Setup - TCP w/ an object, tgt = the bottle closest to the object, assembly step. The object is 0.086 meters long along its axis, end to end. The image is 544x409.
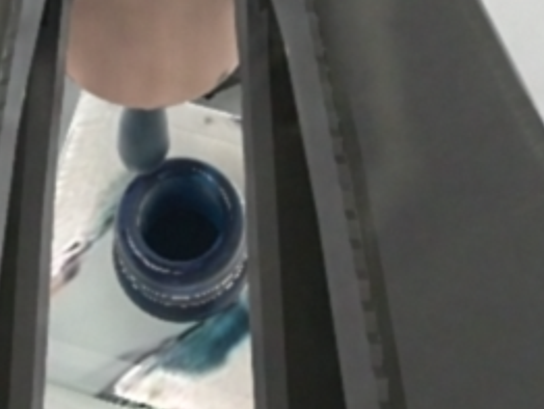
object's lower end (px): [142, 156]
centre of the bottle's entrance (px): [180, 217]
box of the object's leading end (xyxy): [117, 132, 167, 179]
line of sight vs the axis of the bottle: 14°
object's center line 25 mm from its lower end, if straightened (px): [126, 57]
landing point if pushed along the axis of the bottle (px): [144, 170]
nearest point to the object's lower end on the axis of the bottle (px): [179, 203]

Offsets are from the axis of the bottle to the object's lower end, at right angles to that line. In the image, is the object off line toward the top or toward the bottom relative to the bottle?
Toward the top

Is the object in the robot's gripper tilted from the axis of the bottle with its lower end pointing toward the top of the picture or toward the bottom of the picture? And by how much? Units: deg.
down, 8°

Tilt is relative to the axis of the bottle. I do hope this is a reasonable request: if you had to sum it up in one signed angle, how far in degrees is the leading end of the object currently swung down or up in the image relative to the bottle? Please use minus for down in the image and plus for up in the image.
-8°
